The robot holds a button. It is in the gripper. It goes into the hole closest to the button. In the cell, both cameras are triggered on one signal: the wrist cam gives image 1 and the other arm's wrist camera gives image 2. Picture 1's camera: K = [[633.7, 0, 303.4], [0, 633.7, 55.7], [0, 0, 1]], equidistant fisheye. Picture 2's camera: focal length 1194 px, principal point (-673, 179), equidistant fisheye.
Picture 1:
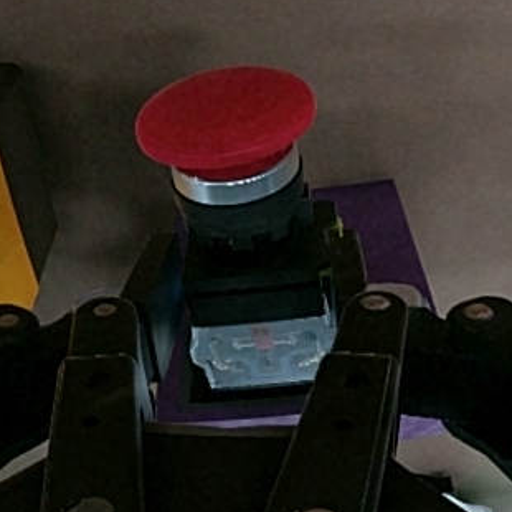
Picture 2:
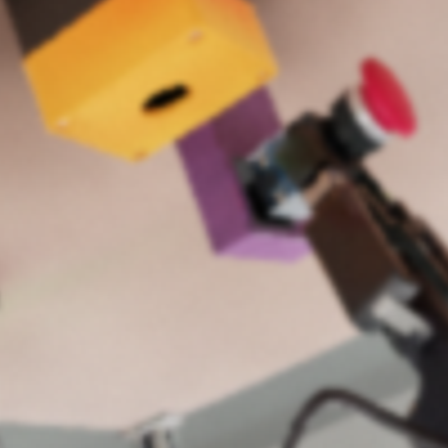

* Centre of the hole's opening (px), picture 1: (257, 355)
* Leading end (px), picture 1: (273, 350)
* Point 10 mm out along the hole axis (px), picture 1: (252, 333)
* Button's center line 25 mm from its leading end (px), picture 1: (259, 286)
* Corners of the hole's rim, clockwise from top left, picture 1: (193, 321), (319, 309), (331, 391), (189, 403)
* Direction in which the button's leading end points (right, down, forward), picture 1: [0.11, 0.92, 0.37]
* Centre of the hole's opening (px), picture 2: (264, 193)
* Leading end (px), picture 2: (271, 192)
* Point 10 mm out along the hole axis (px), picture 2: (280, 183)
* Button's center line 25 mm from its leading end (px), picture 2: (310, 162)
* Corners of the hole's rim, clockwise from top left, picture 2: (234, 160), (272, 168), (293, 226), (256, 220)
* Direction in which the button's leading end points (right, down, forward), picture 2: [-0.25, 0.53, 0.81]
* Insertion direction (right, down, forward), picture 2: [-0.28, 0.46, 0.84]
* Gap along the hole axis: 2 mm
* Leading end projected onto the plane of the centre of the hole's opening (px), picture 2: (269, 194)
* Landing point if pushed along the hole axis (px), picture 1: (273, 354)
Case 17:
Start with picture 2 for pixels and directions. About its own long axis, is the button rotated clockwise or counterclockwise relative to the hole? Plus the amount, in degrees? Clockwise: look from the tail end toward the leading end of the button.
1 degree clockwise
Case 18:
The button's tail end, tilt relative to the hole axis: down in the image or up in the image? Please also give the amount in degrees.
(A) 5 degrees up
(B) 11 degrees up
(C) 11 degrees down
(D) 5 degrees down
A
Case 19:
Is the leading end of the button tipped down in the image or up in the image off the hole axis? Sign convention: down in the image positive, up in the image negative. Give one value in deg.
5
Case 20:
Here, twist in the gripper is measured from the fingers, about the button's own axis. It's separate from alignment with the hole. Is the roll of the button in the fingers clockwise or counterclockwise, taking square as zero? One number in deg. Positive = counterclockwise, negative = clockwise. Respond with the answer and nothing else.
2
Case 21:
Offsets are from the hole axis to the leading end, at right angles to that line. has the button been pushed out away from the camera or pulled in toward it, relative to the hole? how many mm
pushed out away from the camera, 4 mm
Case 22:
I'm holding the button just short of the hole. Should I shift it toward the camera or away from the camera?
I should shift it toward the camera.
